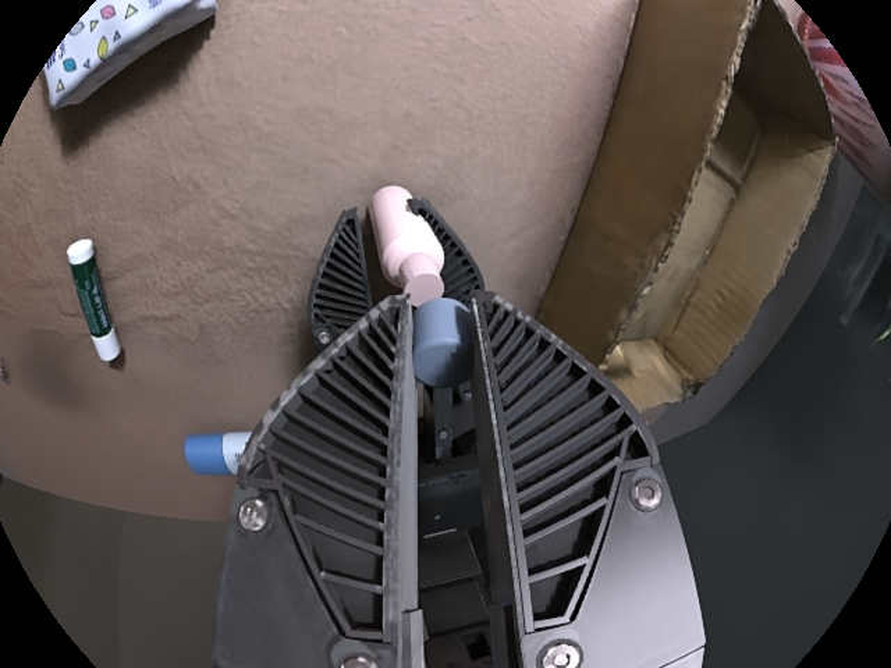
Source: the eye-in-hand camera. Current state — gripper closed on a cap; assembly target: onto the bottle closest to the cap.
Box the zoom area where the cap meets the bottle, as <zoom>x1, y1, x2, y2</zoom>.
<zoom>370, 230, 530, 390</zoom>
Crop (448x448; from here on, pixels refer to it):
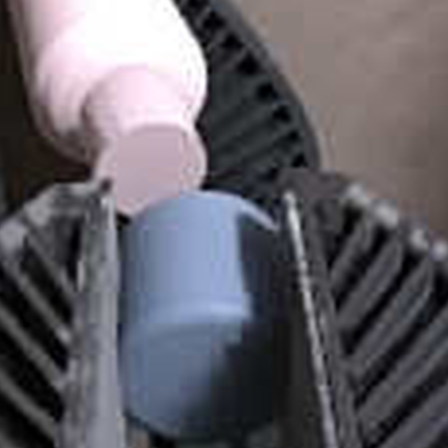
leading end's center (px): (199, 257)
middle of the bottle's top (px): (151, 171)
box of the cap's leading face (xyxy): [112, 185, 286, 321]
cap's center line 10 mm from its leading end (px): (203, 338)
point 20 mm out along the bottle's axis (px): (202, 304)
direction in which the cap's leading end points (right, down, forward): [-0.04, -0.66, 0.75]
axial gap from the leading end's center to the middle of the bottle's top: 16 mm
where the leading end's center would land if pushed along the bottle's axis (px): (158, 155)
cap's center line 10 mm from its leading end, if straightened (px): (231, 337)
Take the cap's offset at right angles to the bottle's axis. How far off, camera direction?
2 mm too close to the camera.
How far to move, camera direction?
2 mm away from the camera.
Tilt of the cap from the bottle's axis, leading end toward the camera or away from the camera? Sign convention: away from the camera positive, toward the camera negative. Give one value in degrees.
5
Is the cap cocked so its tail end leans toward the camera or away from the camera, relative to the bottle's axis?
toward
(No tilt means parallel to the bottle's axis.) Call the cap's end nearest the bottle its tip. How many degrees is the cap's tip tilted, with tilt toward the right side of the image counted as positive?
12°
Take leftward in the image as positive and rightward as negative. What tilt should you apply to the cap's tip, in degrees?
12°
